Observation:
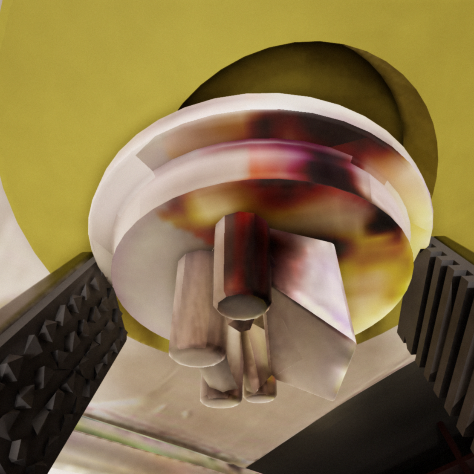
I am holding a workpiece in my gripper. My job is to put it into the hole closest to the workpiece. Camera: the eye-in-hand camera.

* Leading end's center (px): (260, 252)
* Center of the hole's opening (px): (295, 215)
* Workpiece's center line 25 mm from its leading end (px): (264, 361)
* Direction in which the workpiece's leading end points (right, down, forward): [-0.02, -0.79, 0.61]
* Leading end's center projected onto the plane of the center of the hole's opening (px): (252, 221)

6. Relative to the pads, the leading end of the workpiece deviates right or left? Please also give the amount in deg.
Left, 1 degree

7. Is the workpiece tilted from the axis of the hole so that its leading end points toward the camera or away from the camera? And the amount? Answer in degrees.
Toward, 10 degrees

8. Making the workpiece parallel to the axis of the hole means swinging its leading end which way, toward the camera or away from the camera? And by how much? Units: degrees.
Away, 10 degrees

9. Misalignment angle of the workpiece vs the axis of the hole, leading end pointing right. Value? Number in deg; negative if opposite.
10

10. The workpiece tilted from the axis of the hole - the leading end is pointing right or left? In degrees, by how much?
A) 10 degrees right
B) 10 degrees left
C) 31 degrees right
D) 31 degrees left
A
